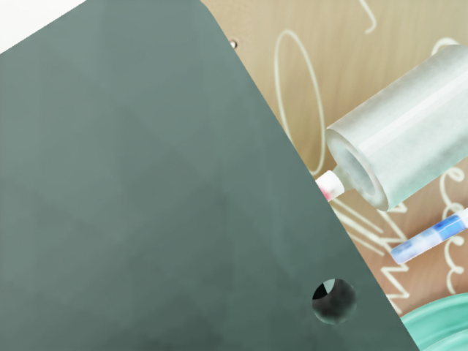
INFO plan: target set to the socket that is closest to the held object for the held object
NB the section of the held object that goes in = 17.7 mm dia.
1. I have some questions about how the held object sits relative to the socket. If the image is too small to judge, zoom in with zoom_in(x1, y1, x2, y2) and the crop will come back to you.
zoom_in(300, 120, 400, 220)
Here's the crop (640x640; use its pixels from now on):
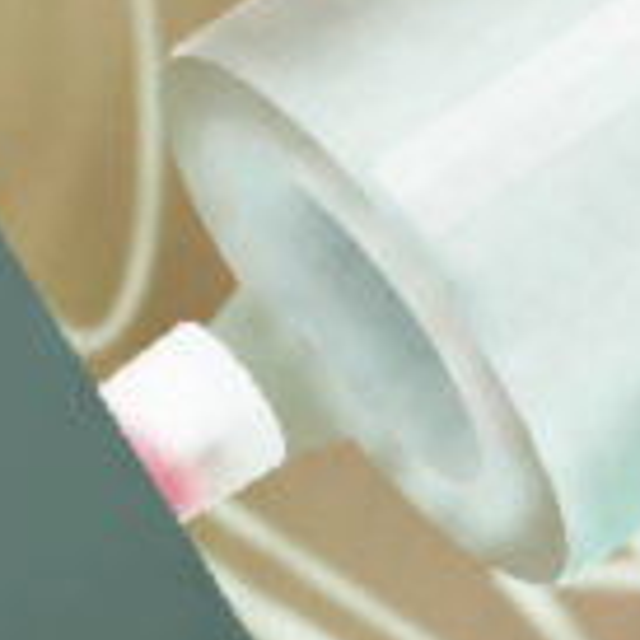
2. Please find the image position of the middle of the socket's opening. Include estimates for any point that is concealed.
(353, 321)
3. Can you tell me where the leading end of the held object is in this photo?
(231, 393)
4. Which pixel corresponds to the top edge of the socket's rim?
(235, 162)
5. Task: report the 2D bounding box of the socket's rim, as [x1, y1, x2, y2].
[231, 158, 483, 484]
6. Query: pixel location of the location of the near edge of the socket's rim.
(397, 291)
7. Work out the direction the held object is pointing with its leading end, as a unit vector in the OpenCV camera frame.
[0.83, -0.55, 0.11]
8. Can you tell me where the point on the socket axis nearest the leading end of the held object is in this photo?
(252, 391)
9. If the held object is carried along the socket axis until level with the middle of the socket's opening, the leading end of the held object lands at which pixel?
(328, 325)
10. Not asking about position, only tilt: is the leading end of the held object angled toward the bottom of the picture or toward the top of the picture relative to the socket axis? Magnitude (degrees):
0°
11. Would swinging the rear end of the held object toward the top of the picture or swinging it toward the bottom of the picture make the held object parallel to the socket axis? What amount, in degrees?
0°
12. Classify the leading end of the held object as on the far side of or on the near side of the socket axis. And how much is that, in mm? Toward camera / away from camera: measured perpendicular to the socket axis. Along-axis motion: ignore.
4.3 mm to the far side
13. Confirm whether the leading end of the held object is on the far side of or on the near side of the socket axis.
far side
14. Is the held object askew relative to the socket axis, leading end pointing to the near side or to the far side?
far side
